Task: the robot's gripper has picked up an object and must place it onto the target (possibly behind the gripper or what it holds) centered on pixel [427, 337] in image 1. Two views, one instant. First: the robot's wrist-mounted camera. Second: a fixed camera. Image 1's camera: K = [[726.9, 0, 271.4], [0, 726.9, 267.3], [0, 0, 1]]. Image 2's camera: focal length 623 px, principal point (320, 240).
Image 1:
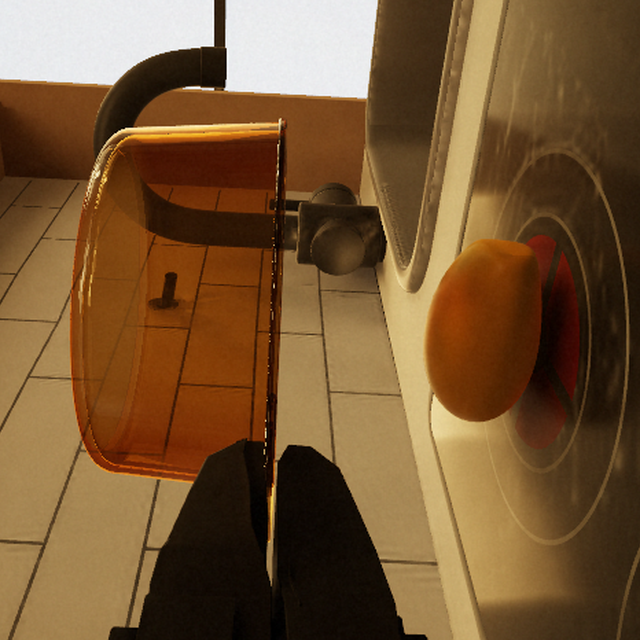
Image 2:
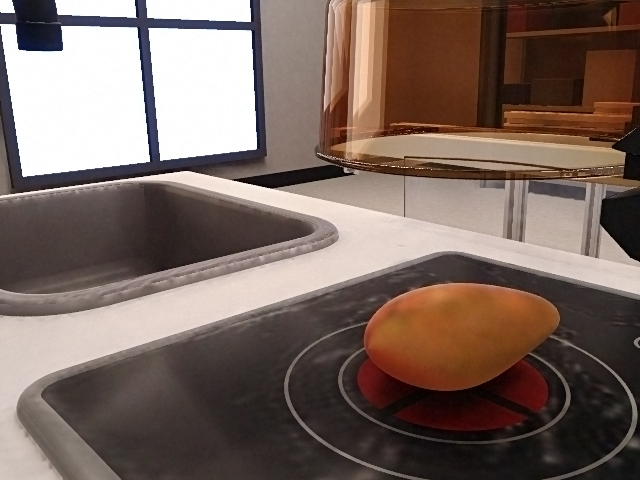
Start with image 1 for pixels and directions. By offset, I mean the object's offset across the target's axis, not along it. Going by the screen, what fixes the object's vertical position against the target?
Bring it lower
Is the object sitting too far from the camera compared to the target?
No
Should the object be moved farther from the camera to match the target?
Yes
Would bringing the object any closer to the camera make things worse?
Yes
